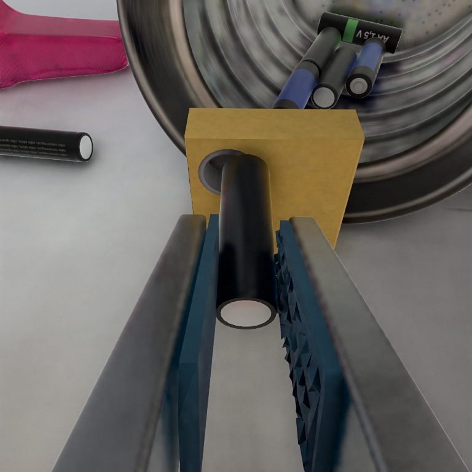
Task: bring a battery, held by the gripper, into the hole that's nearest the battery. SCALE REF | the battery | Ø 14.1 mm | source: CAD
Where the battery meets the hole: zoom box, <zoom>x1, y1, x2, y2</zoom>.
<zoom>120, 120, 340, 340</zoom>
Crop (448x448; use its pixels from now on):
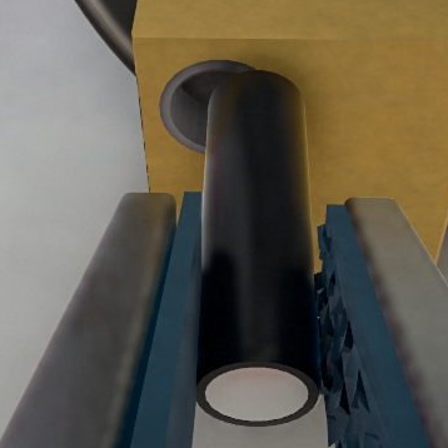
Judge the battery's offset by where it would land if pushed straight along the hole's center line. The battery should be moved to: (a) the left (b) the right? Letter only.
a
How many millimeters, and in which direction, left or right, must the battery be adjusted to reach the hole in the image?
5.3 mm, left
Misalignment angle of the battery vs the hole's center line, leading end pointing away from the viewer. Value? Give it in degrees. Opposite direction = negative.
0
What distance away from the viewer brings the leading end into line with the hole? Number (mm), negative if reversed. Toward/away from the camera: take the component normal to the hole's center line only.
2.9
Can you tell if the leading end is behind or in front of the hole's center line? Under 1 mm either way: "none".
In front
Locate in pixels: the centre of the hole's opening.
(221, 110)
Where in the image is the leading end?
(256, 100)
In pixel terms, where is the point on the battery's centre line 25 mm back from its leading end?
(256, 223)
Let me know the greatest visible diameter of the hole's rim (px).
103 px
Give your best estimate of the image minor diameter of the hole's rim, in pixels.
80 px
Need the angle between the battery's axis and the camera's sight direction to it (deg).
39°
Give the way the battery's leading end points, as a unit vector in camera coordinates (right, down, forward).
[0.02, -0.74, 0.67]
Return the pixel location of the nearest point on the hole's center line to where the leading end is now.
(220, 114)
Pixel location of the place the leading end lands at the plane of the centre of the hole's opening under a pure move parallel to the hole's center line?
(256, 96)
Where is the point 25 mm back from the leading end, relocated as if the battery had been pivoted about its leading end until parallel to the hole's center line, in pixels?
(255, 223)
